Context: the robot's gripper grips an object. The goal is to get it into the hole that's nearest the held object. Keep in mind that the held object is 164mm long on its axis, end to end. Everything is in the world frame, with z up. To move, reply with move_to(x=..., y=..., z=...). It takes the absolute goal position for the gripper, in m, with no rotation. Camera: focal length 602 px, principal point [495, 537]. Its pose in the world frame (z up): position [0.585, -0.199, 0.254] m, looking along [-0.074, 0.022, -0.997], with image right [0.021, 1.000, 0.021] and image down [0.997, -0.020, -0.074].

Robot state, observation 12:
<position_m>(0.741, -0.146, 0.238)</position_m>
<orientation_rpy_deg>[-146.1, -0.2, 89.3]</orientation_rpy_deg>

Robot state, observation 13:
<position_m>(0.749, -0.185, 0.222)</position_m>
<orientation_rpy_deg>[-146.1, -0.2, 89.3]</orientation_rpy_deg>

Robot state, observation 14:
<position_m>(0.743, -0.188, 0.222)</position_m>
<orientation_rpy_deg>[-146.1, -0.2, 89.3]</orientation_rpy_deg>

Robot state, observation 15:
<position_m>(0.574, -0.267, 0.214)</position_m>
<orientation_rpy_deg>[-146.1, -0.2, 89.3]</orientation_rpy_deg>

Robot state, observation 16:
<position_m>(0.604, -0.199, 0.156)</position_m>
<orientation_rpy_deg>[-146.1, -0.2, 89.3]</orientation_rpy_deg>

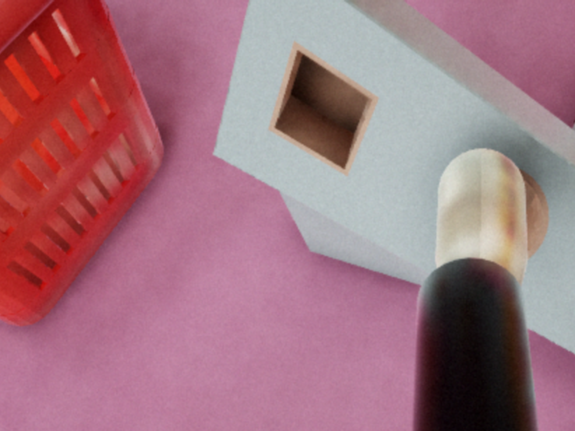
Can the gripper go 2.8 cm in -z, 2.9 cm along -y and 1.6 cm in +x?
move_to(x=0.620, y=-0.228, z=0.128)
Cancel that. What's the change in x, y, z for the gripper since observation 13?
(-0.145, -0.014, -0.066)
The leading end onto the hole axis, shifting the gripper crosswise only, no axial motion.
move_to(x=0.612, y=-0.195, z=0.143)
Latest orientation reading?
[-146.1, -0.2, 89.3]
